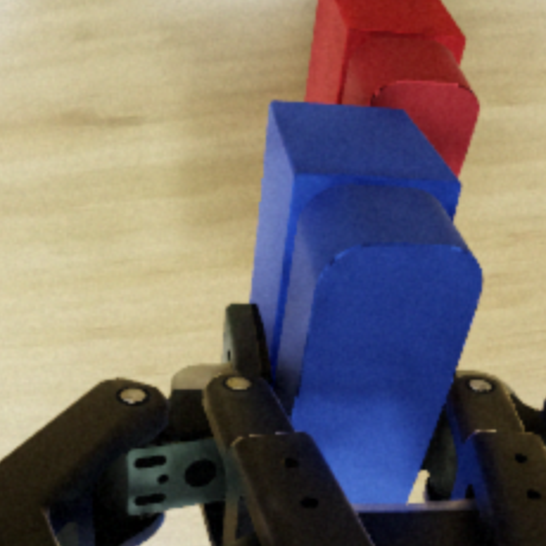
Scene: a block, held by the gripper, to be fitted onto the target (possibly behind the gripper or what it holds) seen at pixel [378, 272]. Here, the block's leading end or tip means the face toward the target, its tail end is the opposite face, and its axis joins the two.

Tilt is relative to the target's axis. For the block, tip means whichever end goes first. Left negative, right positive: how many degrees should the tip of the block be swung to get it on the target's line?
4°

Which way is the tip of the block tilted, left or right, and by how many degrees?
Left, 4 degrees

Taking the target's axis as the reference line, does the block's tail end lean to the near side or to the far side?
near side

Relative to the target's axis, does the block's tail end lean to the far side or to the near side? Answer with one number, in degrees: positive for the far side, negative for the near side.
-14

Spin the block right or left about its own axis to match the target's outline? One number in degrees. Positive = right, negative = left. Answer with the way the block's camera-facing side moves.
-1

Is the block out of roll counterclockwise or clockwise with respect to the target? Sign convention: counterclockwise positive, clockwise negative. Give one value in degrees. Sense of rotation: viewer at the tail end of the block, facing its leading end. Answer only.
-1

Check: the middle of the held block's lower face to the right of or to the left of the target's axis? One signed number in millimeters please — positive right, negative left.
-23
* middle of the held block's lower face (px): (304, 334)
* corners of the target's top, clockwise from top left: (370, 78), (490, 86), (378, 393), (296, 395)
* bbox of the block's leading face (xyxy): [226, 99, 405, 489]
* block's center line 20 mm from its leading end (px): (315, 385)
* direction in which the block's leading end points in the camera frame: [0.02, -0.53, 0.85]
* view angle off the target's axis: 49°
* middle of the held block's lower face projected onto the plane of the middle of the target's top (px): (297, 286)
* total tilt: 15°
